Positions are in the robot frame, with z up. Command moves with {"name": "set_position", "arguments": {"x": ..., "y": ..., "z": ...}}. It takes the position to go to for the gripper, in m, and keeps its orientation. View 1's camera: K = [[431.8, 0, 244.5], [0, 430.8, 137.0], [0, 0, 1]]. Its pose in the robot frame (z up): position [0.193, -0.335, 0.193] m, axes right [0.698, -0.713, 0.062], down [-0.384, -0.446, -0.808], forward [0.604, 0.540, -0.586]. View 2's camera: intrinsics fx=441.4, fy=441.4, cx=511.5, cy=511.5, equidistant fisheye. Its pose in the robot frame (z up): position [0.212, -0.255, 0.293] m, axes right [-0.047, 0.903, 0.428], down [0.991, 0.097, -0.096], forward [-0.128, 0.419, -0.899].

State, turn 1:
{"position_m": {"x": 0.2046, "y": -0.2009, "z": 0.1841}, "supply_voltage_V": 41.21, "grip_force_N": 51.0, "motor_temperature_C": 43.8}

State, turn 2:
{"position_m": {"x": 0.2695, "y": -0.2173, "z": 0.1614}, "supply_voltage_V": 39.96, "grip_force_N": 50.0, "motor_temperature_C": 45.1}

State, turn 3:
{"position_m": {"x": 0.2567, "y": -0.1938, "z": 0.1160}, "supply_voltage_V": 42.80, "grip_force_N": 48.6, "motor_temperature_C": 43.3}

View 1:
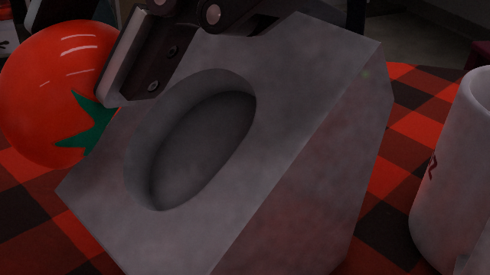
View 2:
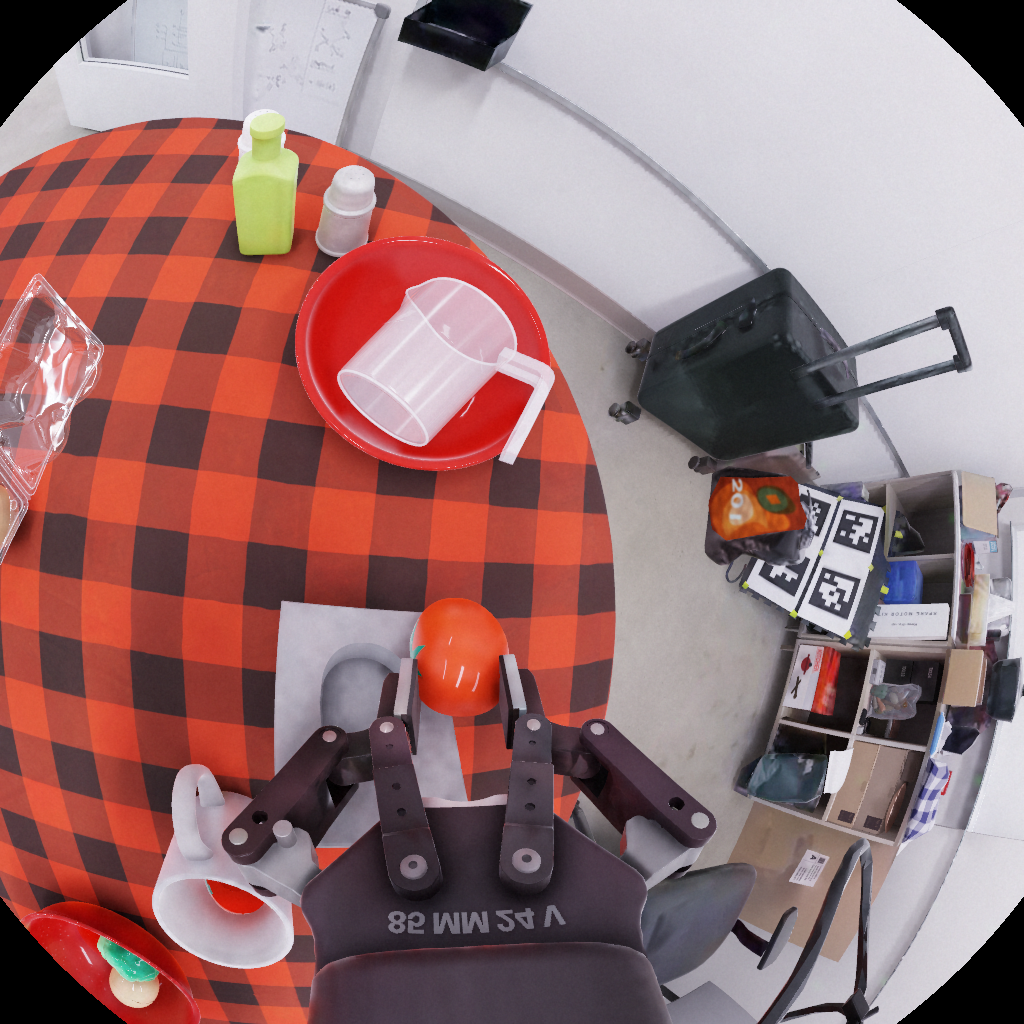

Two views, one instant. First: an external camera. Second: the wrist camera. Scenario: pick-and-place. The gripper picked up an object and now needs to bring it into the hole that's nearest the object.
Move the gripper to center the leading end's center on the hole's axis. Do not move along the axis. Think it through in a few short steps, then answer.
Now at {"x": 0.2567, "y": -0.1938, "z": 0.1160}
Move by {"x": 0.0090, "y": -0.0383, "z": 0.0081}
x: 0.2567 + 0.0090 = 0.2657
y: -0.1938 - 0.0383 = -0.2321
z: 0.1160 + 0.0081 = 0.1241
=> {"name": "set_position", "arguments": {"x": 0.2657, "y": -0.2321, "z": 0.1241}}
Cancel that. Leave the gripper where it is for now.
{"name": "set_position", "arguments": {"x": 0.2567, "y": -0.1938, "z": 0.1160}}
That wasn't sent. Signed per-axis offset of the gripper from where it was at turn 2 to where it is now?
{"x": -0.0128, "y": 0.0235, "z": -0.0454}
